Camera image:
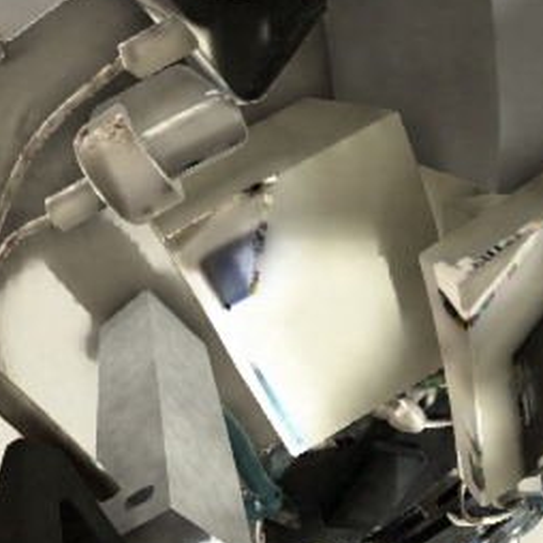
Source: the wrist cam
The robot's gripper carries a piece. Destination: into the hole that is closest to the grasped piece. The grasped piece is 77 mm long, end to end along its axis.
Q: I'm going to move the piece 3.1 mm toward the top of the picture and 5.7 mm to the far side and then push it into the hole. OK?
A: No. That move goes the wrong way. Swing the piece's rear end 6° toward the bottom of the picture and 14° to the near side, pivoting on its leading end. Shift the piece 3.1 mm toward the top of the picture and 5.7 mm to the near side. Then slide it straight in.
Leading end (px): (113, 496)
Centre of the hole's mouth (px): (139, 497)
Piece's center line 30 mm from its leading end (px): (16, 413)
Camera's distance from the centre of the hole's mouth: 11.6 cm
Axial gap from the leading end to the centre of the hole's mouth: 2.2 mm
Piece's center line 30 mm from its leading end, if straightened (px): (13, 430)
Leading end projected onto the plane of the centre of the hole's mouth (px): (119, 500)
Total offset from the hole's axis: 6.5 mm
